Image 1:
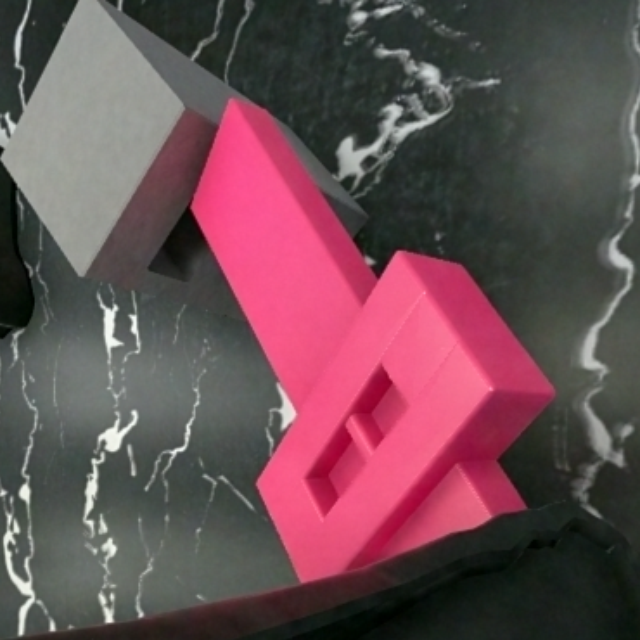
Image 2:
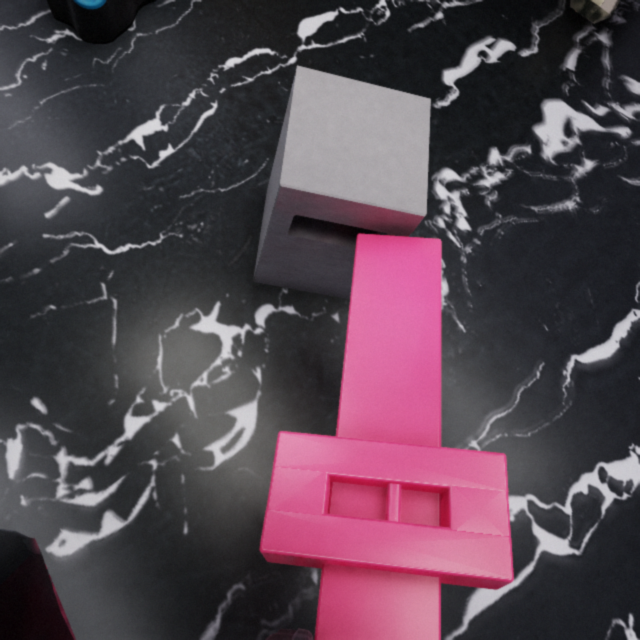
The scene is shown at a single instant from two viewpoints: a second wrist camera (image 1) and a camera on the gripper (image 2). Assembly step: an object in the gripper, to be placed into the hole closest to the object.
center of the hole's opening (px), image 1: (200, 227)
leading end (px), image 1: (226, 159)
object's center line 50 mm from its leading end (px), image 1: (321, 323)
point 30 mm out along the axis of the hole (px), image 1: (269, 315)
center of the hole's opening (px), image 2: (336, 234)
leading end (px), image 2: (397, 244)
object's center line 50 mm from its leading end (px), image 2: (389, 395)
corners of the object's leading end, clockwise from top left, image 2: (357, 232), (441, 237), (437, 256), (356, 250)
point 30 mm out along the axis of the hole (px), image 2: (327, 323)
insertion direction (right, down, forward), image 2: [0.10, -0.93, 0.35]
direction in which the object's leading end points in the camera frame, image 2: [0.12, -0.84, 0.52]
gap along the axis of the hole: 4 mm
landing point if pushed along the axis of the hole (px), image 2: (398, 232)
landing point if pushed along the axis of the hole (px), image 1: (217, 148)
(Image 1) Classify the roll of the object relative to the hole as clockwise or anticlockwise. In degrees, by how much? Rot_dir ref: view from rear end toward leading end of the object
anticlockwise, 16 degrees
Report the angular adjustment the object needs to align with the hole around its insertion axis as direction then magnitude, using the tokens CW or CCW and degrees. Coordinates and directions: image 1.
CW 16
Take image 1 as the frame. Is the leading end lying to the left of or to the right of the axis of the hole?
right
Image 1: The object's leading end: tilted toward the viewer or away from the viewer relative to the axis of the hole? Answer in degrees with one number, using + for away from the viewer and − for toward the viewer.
9
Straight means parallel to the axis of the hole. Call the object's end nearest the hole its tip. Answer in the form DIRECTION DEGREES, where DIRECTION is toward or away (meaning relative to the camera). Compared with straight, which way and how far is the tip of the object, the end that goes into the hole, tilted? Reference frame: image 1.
away 9
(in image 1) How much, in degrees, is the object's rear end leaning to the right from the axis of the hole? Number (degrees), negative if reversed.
-7
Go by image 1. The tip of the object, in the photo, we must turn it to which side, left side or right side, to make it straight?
left
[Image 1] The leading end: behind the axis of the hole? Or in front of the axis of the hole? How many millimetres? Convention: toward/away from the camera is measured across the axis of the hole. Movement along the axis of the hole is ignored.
in front, 14 mm
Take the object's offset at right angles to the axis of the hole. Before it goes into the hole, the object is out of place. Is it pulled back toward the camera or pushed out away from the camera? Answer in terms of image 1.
Pulled back
